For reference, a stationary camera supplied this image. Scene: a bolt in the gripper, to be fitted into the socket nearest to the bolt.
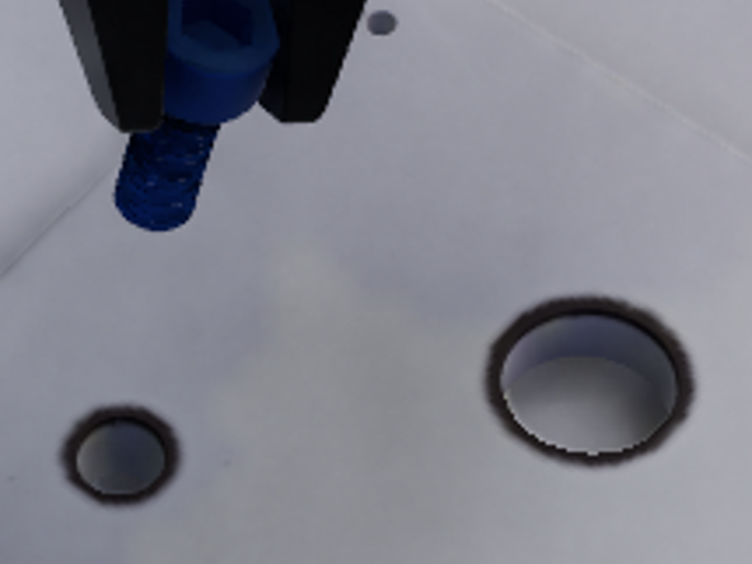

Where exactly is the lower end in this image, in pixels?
(152, 202)
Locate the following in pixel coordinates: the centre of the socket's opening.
(120, 454)
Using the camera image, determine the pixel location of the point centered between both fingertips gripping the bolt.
(218, 116)
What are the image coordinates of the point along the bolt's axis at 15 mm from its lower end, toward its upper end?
(185, 107)
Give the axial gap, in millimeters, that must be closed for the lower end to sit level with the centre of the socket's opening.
43.9 mm
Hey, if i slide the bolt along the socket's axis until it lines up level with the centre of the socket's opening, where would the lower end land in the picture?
(145, 464)
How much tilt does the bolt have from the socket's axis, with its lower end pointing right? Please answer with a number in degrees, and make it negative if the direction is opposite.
-11
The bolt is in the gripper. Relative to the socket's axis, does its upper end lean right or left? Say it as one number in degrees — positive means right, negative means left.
+11
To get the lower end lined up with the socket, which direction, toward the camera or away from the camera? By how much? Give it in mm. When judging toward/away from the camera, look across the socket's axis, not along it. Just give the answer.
1.1 mm away
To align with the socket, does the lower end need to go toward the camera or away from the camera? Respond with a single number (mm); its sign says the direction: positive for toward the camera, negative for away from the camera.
-1.1
